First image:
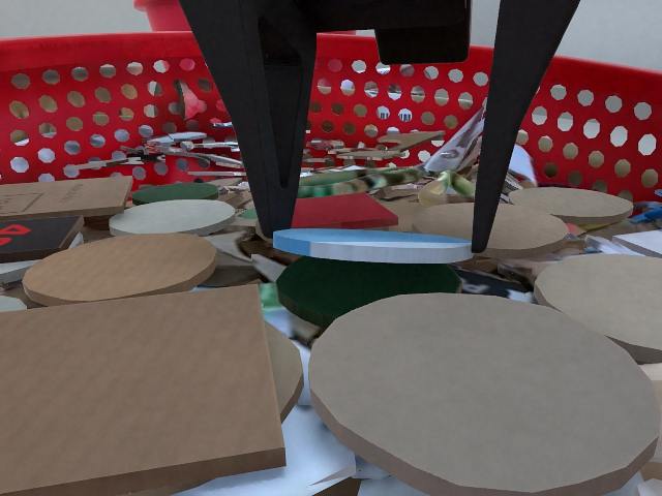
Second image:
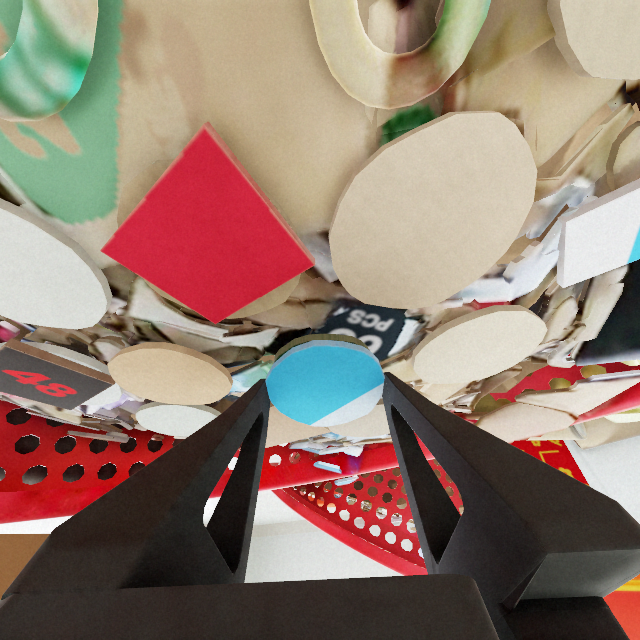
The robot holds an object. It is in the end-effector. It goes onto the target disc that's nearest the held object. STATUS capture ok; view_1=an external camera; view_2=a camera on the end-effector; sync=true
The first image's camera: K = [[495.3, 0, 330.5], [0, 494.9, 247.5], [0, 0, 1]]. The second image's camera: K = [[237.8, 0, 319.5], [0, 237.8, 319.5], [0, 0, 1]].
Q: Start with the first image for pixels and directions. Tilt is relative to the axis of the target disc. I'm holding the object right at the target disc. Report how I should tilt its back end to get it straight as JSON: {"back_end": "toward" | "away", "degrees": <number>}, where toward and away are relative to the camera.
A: {"back_end": "toward", "degrees": 14.7}
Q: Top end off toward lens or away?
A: away
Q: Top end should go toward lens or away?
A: toward
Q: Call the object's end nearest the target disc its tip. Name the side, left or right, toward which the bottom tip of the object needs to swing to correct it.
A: right
